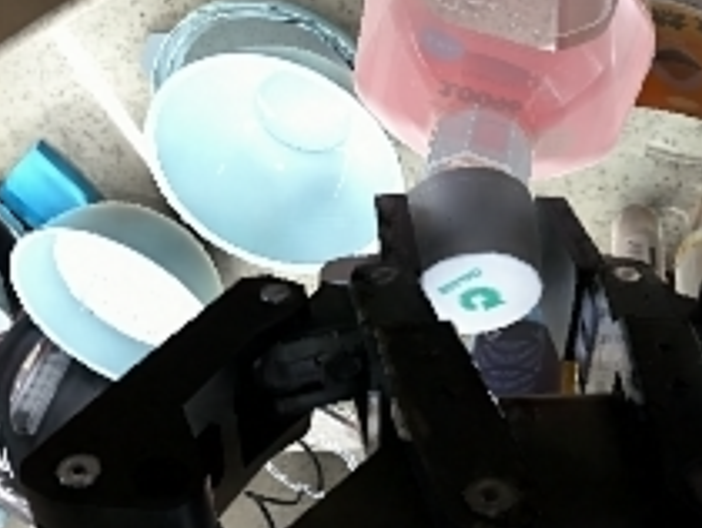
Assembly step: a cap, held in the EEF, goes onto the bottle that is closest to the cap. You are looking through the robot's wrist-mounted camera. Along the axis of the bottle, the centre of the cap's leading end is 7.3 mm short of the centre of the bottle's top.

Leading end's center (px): (465,216)
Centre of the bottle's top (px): (469,196)
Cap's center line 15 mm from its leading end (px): (472,266)
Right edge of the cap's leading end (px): (533,218)
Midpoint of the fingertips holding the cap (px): (467,230)
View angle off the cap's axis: 48°
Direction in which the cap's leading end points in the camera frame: [0.00, -0.75, 0.66]
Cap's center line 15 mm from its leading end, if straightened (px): (455,261)
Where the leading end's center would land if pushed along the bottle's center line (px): (470,196)
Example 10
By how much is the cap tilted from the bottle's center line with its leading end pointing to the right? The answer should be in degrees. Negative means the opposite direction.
-15
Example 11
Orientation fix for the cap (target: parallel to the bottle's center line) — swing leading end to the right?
Yes
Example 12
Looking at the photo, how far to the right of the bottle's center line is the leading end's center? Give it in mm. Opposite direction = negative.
+0.1
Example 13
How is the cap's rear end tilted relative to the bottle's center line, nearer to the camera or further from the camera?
Further
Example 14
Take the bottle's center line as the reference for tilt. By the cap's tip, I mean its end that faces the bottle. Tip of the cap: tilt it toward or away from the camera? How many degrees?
Away, 4°
